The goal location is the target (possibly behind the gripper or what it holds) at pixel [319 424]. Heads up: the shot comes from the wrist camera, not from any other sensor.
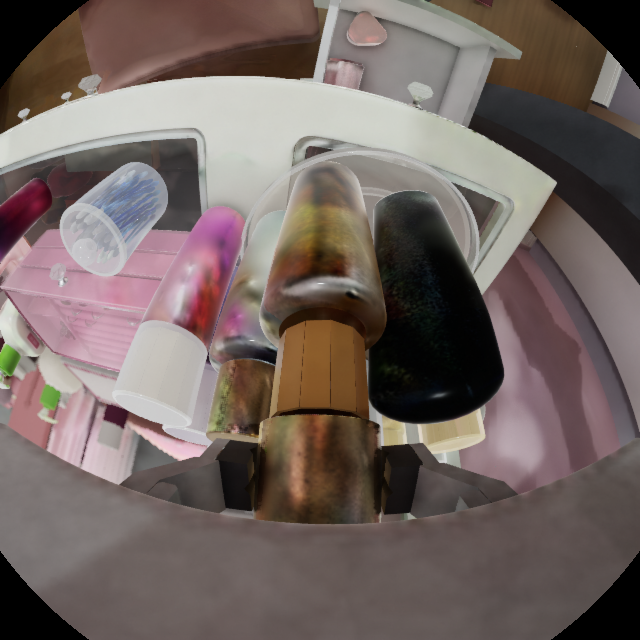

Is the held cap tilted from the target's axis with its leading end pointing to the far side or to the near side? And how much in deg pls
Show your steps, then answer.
If it were straight, the held cap would be seen about 74° from end-on
It's seen about 78° from end-on
Its tail end leans 78 - 74 = 4° to the far side, so its leading end points to the near side
Final answer: 4° to the near side

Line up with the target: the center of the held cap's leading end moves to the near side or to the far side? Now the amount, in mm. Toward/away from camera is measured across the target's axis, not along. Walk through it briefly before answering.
Leading end at (320, 429), target at (319, 424)
Gap along the axis ≈ 2.1 mm
Pushed straight on, it lands at (320, 423)
Its miss has a component of 1.3 px to the near side
Scale that way ≈ 0.86 px/mm
Offset = 1.3 / 0.86 = 1.5 mm
Final answer: 1.5 mm to the far side

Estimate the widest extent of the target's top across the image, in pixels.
99

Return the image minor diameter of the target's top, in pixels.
29

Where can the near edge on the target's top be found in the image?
(320, 406)

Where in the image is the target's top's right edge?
(369, 424)

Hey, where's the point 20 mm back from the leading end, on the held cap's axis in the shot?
(318, 488)

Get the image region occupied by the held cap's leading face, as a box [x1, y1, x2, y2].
[260, 414, 380, 438]

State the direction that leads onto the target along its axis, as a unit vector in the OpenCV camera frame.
[0.02, -0.78, 0.63]

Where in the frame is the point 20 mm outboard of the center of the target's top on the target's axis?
(318, 481)

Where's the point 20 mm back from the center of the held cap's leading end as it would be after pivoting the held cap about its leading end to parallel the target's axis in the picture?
(319, 487)
